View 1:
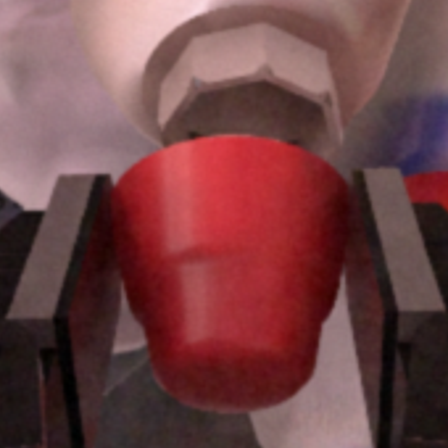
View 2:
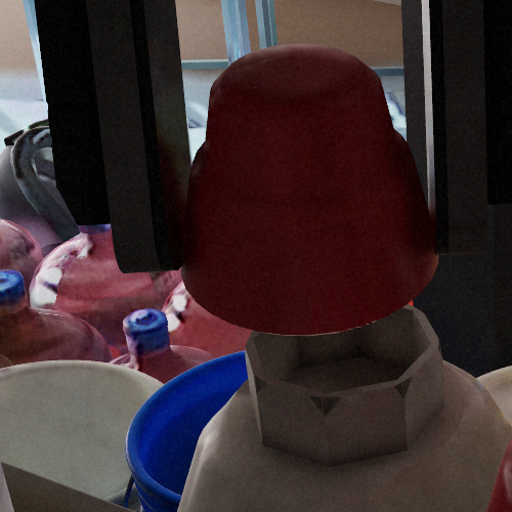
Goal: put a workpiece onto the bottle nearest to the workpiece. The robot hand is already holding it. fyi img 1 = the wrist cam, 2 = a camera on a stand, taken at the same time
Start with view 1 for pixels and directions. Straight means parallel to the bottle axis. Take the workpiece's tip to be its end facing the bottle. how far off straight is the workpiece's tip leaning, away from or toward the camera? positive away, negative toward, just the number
-7°
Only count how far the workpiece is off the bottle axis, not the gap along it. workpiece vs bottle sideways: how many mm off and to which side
3.3 mm, left
